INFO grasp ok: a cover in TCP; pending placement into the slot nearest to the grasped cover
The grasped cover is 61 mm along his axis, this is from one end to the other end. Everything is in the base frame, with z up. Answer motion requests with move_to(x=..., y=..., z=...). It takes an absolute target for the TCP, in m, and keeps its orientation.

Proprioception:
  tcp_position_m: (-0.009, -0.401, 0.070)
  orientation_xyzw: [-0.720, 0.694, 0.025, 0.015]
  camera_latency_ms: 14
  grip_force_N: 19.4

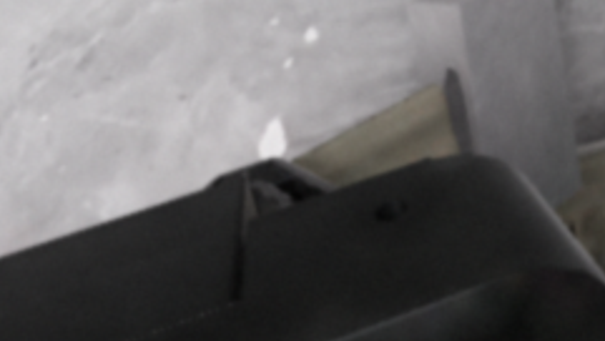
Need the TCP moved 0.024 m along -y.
move_to(x=-0.009, y=-0.425, z=0.070)
